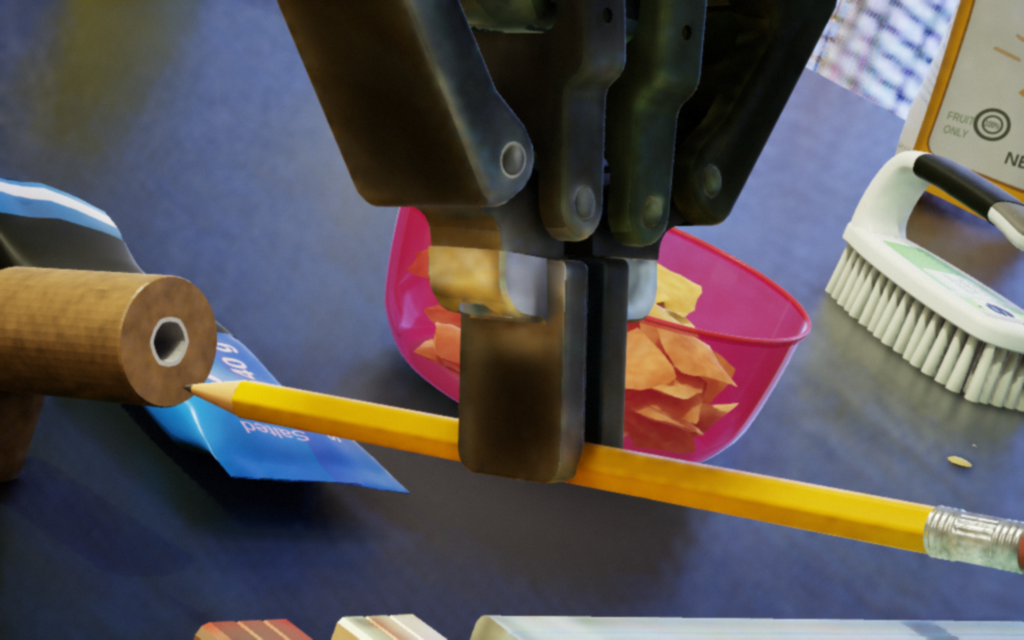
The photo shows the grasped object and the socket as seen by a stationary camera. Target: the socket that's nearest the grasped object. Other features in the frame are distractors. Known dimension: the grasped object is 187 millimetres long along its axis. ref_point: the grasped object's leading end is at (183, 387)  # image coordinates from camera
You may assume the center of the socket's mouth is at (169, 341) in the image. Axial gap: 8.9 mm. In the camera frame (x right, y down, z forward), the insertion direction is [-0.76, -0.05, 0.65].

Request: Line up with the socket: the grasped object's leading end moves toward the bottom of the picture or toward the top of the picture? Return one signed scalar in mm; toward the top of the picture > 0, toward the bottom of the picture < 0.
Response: 8.4
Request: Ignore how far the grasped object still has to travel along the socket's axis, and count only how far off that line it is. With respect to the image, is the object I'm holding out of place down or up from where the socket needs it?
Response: down
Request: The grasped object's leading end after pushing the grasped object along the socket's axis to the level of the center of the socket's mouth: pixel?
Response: (151, 384)
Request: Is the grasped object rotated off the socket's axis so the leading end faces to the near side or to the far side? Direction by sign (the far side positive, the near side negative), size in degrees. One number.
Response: 0
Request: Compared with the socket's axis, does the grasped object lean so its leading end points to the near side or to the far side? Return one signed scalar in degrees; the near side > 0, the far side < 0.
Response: 0
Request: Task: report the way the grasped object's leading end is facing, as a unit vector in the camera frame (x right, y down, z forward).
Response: [-0.76, -0.11, 0.64]
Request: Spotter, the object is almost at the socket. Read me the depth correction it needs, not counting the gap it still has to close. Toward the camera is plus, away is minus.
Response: -3.5 mm
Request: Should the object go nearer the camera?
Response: No
